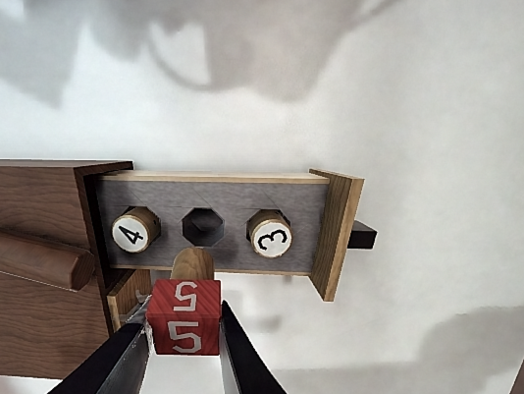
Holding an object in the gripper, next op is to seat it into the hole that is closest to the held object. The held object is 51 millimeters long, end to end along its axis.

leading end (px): (194, 260)
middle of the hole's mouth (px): (203, 228)
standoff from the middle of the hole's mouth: 26.4 mm
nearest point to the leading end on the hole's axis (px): (198, 242)
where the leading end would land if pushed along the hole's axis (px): (200, 244)

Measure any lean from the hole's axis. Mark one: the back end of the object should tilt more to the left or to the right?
left

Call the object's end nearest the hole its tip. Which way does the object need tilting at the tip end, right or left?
Right

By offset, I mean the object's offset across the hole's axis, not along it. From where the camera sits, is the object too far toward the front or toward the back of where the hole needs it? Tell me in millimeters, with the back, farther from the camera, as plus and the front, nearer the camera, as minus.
+12.0 mm

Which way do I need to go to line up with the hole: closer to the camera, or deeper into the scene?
Closer to the camera.

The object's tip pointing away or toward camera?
toward

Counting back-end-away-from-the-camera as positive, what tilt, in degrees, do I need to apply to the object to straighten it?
-12 degrees
